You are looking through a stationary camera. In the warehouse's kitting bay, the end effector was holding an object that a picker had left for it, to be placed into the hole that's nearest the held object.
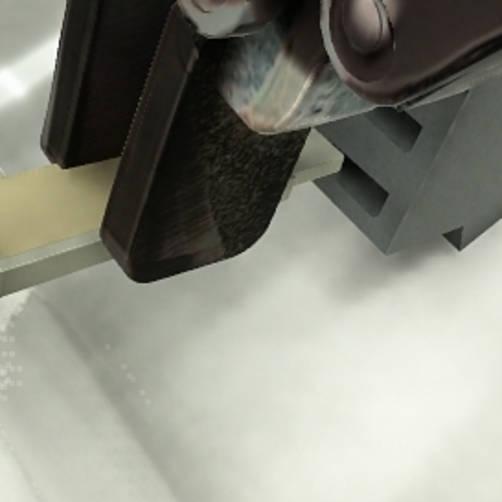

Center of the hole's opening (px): (381, 111)
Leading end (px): (318, 141)
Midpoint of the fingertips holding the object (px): (142, 202)
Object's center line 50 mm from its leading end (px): (13, 231)
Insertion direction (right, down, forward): [0.67, -0.17, 0.72]
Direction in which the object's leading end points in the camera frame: [0.69, -0.22, 0.69]
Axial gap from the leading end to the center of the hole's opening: 0.012 m
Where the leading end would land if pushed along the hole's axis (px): (370, 128)
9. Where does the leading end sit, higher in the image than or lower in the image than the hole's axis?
Lower
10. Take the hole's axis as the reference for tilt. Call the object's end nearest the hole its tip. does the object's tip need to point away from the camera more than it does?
yes
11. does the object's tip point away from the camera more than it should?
no
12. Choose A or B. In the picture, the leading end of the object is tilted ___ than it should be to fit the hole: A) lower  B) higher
B
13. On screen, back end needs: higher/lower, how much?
Higher, 3°
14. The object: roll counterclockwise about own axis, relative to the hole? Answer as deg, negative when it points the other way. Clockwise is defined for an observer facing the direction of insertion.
2
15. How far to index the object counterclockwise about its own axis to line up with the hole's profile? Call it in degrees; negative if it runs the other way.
-2
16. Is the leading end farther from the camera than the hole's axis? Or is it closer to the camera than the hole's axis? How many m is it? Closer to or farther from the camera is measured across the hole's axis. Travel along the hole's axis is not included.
Farther, 0.003 m
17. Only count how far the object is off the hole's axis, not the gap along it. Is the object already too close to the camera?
No
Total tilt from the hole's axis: 3 deg
